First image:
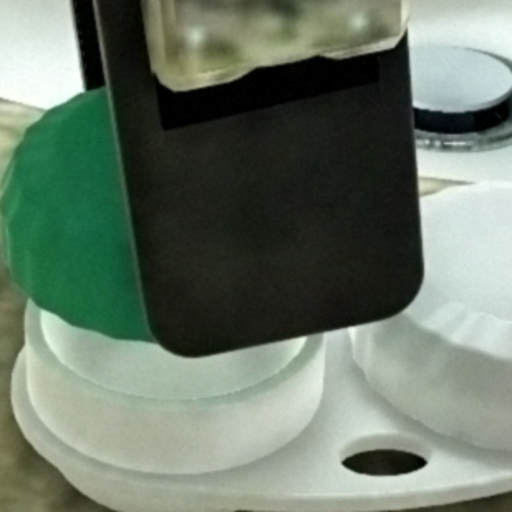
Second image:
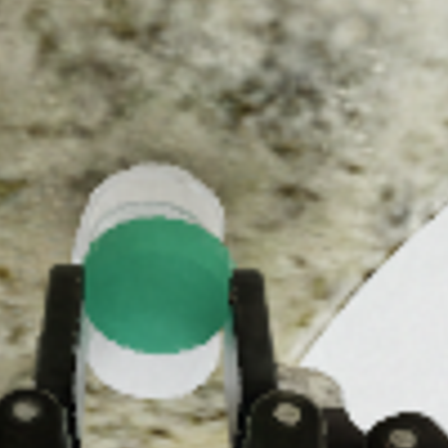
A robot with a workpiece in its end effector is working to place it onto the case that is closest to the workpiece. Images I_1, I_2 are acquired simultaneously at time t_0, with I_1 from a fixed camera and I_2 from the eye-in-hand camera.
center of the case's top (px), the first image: (174, 313)
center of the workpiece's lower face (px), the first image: (181, 240)
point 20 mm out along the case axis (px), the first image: (175, 120)
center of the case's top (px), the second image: (151, 249)
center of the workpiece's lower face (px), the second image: (159, 275)
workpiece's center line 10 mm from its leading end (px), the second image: (155, 309)
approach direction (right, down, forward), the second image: [0.10, -0.66, 0.75]
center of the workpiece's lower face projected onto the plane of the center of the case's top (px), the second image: (161, 253)
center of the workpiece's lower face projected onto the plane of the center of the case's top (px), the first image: (181, 298)
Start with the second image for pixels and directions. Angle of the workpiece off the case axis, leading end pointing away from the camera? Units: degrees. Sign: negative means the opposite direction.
1
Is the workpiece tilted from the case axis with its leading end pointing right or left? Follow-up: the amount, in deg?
left, 1 degree
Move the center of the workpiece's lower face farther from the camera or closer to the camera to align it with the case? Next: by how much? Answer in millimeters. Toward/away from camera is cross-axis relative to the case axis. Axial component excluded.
closer, 0.8 mm
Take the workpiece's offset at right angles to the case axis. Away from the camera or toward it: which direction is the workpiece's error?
Away from the camera.
